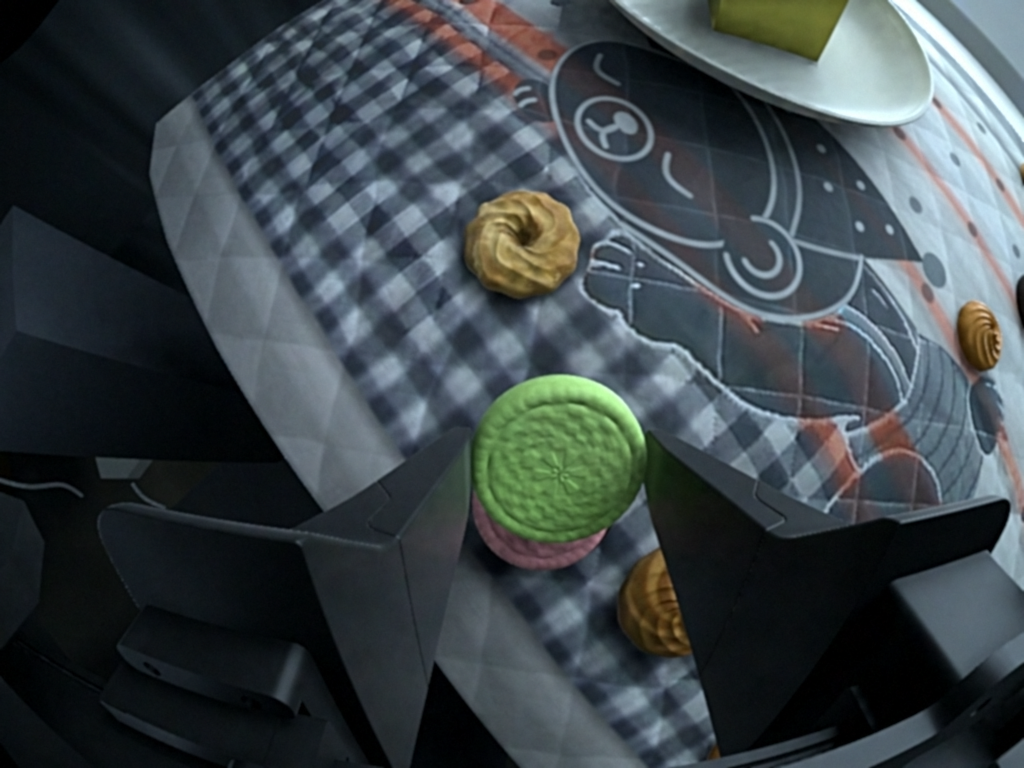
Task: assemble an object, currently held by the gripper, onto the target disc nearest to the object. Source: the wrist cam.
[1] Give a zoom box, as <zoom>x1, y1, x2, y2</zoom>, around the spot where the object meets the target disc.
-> <zoom>390, 280, 740, 630</zoom>
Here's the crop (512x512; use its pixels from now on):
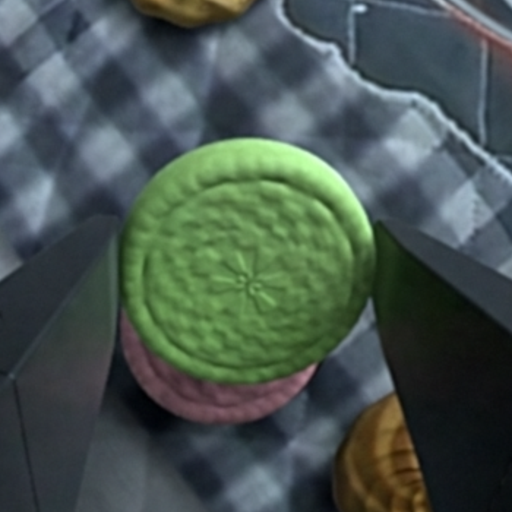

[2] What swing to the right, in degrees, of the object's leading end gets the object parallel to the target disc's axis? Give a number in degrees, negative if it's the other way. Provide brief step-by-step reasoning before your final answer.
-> Leading end at (243, 255)
10 mm back along its center line: (249, 283)
If it were straight, that would be at (245, 255)
The difference has a component of 3.4 px to the right
At about 6.5 px/mm, that's 3.4 / 6.5 = 0.5 mm
Its back end leans asin(0.5 / 10) = 3° that way, so its leading end points to the left
Final answer: 3

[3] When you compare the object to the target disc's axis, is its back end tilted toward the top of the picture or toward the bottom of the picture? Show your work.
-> Leading end at (243, 255)
10 mm back along its center line: (249, 283)
If it were straight, that would be at (245, 255)
The difference has a component of 28.3 px toward the bottom of the picture
At about 6.48 px/mm, that's 28.3 / 6.48 = 4.4 mm
Its back end leans asin(4.4 / 10) = 26° that way, so its leading end points toward the top of the picture
Final answer: down

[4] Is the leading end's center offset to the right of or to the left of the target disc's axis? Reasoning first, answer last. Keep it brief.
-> Leading end at (243, 255), target disc at (222, 326)
Gap along the axis ≈ 13.4 mm
Pushed straight on, it lands at (241, 255)
Its miss has a component of 19.1 px to the right
Scale that way ≈ 5.35 px/mm
Offset = 19.1 / 5.35 = 3.6 mm
Final answer: right

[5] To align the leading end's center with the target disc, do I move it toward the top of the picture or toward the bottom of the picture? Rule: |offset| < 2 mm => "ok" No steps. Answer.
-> down

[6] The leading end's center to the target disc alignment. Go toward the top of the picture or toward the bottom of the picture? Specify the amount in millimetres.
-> 13.3 mm down

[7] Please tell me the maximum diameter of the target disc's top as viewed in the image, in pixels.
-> 203

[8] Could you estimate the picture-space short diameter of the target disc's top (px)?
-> 199

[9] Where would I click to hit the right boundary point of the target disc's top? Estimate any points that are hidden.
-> (325, 324)

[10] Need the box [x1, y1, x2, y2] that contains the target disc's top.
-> [122, 225, 323, 424]

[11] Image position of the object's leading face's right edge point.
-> (363, 250)

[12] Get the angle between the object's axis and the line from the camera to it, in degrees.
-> 26

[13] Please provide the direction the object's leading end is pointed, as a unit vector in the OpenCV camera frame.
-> [0.01, -0.29, 0.96]
